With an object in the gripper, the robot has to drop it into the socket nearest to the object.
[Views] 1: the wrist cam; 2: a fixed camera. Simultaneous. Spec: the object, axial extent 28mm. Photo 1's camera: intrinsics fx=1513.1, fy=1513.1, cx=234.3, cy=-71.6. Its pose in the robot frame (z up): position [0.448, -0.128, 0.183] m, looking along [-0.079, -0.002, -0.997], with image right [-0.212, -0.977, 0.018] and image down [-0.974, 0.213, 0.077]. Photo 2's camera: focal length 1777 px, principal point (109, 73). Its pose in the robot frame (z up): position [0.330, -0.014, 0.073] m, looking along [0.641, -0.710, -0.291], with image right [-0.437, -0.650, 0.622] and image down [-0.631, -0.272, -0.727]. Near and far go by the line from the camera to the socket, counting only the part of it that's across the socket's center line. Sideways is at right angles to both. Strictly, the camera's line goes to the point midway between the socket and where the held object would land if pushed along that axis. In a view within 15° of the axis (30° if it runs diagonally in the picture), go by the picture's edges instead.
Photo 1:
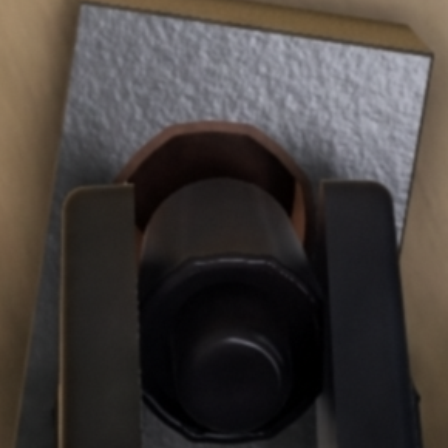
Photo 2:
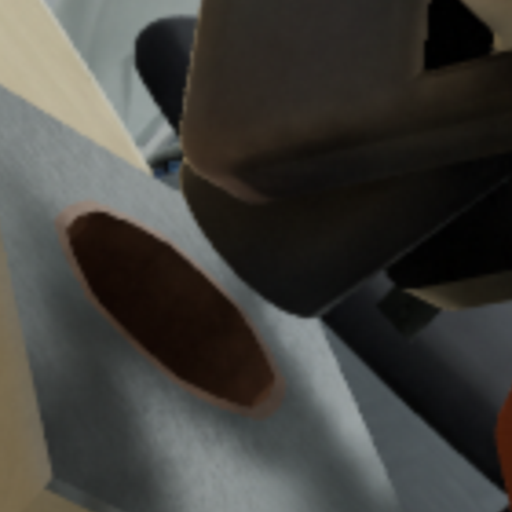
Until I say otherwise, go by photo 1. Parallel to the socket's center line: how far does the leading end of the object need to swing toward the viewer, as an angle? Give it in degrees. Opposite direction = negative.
-7

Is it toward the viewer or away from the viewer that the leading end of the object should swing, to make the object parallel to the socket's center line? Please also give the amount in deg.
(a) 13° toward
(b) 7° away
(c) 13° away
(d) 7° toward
b

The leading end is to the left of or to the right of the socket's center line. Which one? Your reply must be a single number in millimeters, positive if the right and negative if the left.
0.7

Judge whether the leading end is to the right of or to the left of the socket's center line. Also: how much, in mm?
Right, 0.7 mm

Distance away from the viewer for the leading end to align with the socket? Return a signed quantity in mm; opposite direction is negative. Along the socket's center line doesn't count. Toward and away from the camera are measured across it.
-0.5

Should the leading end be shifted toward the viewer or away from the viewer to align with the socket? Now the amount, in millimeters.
Toward, 0.5 mm
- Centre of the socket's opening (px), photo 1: (211, 223)
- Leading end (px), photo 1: (219, 250)
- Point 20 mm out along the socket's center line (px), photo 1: (212, 280)
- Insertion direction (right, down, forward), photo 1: [-0.02, -0.08, 1.00]
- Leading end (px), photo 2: (251, 236)
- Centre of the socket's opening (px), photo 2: (172, 305)
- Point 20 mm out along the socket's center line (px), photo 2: (343, 119)
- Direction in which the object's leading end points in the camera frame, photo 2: [-0.68, 0.64, 0.36]
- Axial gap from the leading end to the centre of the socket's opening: 8.4 mm
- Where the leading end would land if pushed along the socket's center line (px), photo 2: (181, 312)
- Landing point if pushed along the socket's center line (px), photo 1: (218, 227)

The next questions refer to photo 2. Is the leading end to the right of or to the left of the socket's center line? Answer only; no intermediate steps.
Right
